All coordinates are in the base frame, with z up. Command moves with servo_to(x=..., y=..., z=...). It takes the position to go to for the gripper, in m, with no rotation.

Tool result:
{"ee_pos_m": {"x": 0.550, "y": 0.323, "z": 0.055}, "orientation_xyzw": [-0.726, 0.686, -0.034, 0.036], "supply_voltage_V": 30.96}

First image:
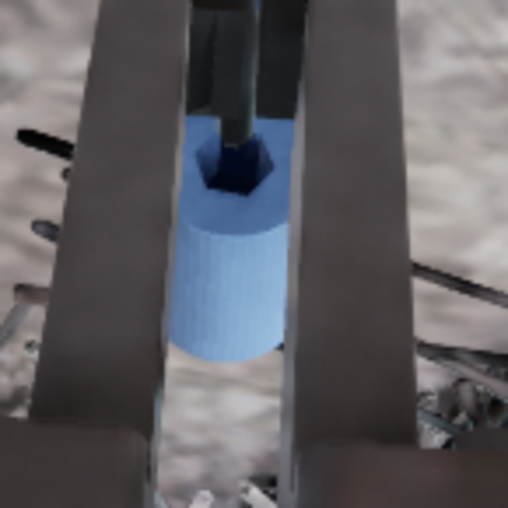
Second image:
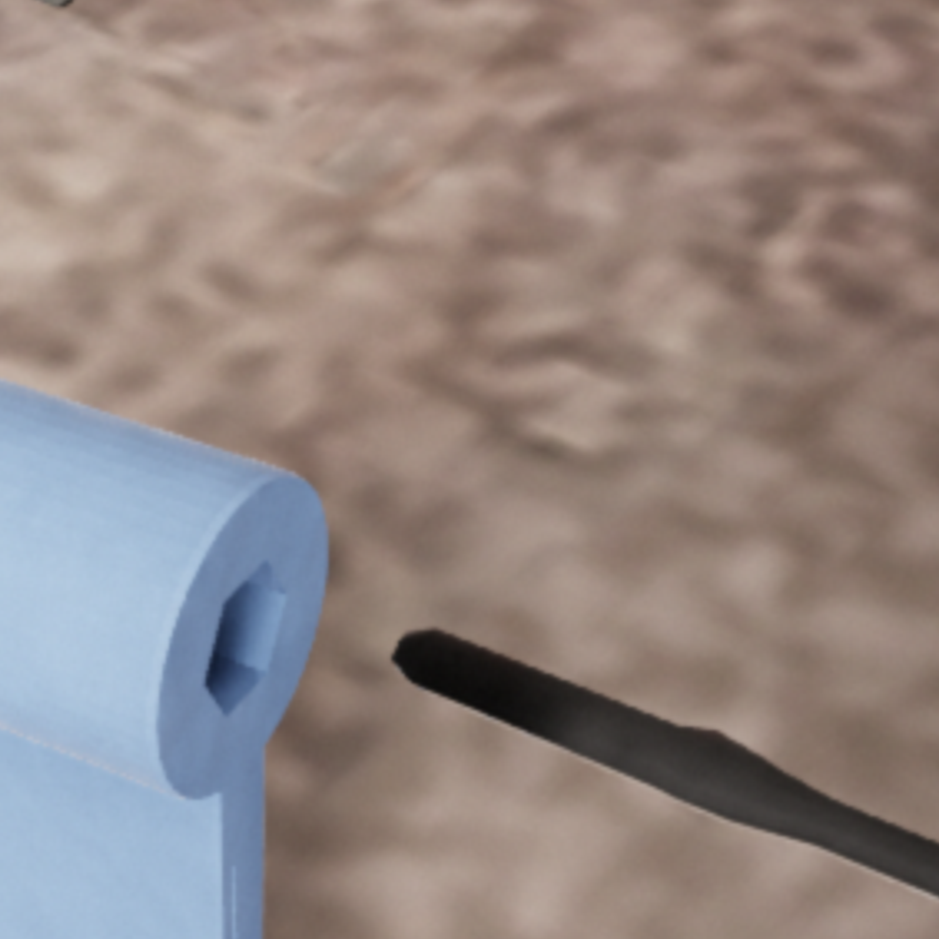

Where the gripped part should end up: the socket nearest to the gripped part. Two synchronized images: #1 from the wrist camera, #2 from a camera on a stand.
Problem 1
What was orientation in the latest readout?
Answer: [-0.726, 0.686, -0.034, 0.036]
